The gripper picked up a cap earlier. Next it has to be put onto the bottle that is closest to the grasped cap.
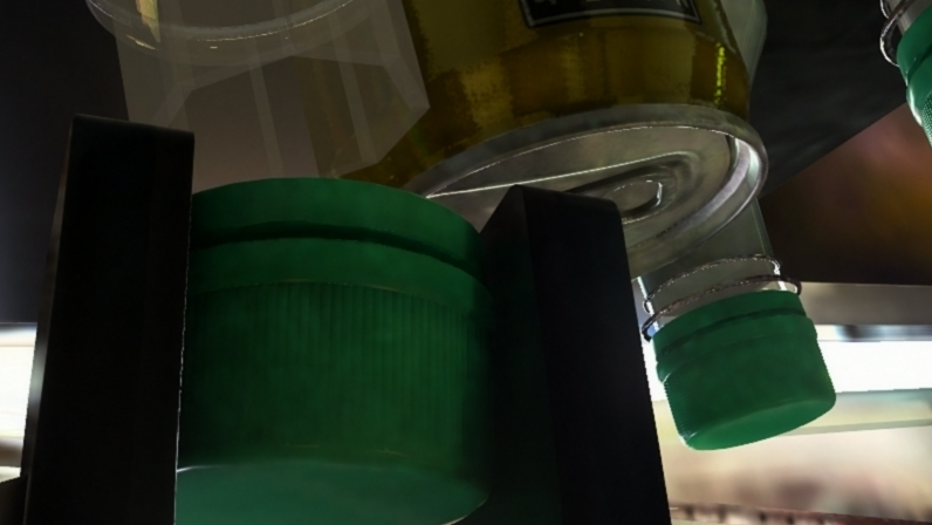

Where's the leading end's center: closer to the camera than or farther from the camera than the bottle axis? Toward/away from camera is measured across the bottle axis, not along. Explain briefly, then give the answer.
Leading end at [312, 256], bottle at [285, 127]
Gap along the axis ≈ 7.8 mm
Pushed straight on, it lands at [292, 162]
Its miss has a component of 36.1 px farther from the camera
Scale that way ≈ 6.59 px/mm
Offset = 36.1 / 6.59 = 5.5 mm
=> farther

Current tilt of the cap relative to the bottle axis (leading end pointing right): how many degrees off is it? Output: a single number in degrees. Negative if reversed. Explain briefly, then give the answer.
Leading end at [312, 256]
10 mm back along its center line: [309, 388]
If it were straight, that would be at [340, 386]
The difference has a component of 31.3 px left
At about 14.56 px/mm, that's 31.3 / 14.56 = 2.1 mm
Its back end leans asin(2.1 / 10) = 12° that way, so its leading end points right
=> 12

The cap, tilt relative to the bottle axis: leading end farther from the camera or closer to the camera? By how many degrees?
2° farther

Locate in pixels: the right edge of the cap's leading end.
[486, 253]

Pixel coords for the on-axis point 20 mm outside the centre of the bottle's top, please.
[343, 393]

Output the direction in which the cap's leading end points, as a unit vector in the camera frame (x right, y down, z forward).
[-0.01, -0.91, 0.42]
